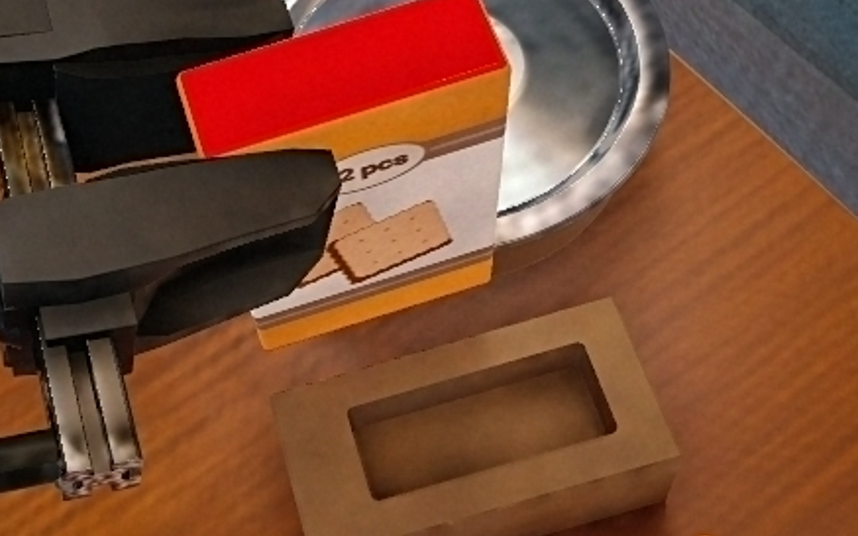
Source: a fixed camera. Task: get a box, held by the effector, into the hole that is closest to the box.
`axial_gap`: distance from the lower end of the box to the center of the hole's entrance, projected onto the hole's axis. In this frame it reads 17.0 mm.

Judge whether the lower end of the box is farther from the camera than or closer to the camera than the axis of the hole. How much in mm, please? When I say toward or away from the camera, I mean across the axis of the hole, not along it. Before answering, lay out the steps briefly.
Leading end at (365, 282), hole at (479, 419)
Gap along the axis ≈ 17.0 mm
Pushed straight in, it lands at (372, 320)
Its miss has a component of 109.7 px farther from the camera
Scale that way ≈ 4.3 px/mm
Offset = 109.7 / 4.3 = 25.5 mm
Answer: farther, 25.5 mm
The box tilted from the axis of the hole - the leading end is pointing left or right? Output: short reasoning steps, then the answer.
Leading end at (365, 282)
50 mm back along its center line: (350, 151)
If it were straight, that would be at (339, 136)
The difference has a component of 9.9 px right
At about 6.02 px/mm, that's 9.9 / 6.02 = 1.6 mm
Its upper end leans asin(1.6 / 50) = 2° that way, so its leading end points left
Answer: left
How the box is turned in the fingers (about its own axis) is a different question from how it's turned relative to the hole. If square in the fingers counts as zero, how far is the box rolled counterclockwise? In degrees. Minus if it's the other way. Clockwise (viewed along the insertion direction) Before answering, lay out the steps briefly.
Across its leading end, its midline runs from (253, 317) to (477, 247)
Square in the fingers, that would run from (253, 315) to (477, 248)
So it's rolled about 1° counterclockwise
Answer: 1
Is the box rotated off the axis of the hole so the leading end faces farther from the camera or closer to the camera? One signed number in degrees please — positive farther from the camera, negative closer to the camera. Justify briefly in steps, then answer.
If it were straight, the box would be seen about 30° from end-on
It's seen about 26° from end-on
Its upper end leans 30 - 26 = 4° closer to the camera, so its leading end points farther from the camera
Answer: 4
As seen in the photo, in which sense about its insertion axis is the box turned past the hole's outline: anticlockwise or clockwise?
anticlockwise
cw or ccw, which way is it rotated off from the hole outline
ccw
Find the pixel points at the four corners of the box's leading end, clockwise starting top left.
(242, 280), (462, 211), (492, 284), (265, 354)
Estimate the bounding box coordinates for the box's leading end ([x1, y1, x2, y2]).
[242, 211, 492, 354]
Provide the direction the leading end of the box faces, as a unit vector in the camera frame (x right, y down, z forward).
[0.10, 0.39, 0.92]
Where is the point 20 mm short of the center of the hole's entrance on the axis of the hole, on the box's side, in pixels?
(479, 379)
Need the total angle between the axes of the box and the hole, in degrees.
4°
